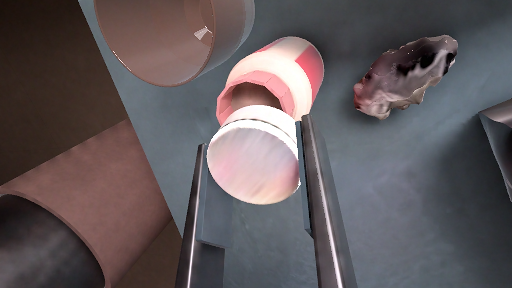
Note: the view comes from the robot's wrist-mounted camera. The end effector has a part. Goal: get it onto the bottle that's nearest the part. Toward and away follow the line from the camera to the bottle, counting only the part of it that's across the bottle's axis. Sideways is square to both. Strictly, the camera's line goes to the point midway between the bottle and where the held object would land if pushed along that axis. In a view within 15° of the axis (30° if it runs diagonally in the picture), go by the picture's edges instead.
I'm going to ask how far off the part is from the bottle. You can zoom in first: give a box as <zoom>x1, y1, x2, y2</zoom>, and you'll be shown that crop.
<zoom>160, 60, 370, 270</zoom>
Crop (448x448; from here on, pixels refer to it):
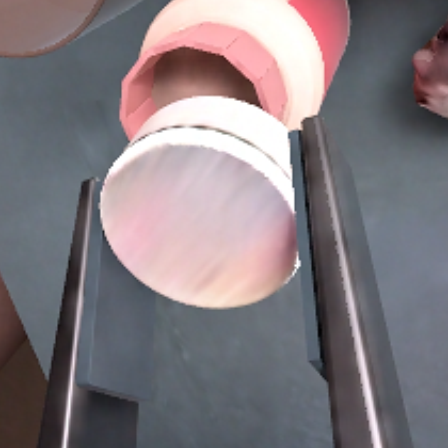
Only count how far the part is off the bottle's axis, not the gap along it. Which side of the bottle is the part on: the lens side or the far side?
the far side
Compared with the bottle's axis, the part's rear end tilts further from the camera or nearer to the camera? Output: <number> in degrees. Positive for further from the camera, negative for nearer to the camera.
0.0
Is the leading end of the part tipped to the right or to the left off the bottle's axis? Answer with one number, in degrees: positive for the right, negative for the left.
-6.0
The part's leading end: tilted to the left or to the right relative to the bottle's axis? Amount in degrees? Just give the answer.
6.0 degrees left
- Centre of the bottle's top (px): (193, 120)
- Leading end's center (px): (218, 180)
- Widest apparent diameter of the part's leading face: 188 px
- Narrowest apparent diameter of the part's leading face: 155 px
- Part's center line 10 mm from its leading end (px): (208, 206)
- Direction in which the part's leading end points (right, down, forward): [0.23, -0.52, 0.82]
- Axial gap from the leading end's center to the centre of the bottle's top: 3.0 mm
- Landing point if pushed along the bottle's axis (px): (222, 174)
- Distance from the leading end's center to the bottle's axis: 14.0 mm
